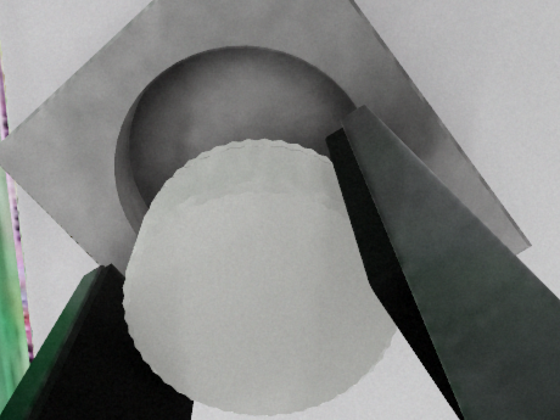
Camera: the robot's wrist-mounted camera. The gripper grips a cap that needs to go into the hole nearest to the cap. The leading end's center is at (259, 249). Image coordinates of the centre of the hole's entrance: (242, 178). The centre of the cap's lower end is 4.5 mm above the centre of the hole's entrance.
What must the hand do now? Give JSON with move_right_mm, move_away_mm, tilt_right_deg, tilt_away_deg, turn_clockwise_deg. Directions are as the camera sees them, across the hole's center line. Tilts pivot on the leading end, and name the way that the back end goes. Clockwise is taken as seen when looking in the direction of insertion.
{"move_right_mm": -4.0, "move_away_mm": -10.5, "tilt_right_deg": -2, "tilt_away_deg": 0, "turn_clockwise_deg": 0}
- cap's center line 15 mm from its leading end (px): (259, 299)
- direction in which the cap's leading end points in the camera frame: [0.06, -0.41, 0.91]
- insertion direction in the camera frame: [0.09, -0.40, 0.91]
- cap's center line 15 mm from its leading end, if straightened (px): (256, 298)
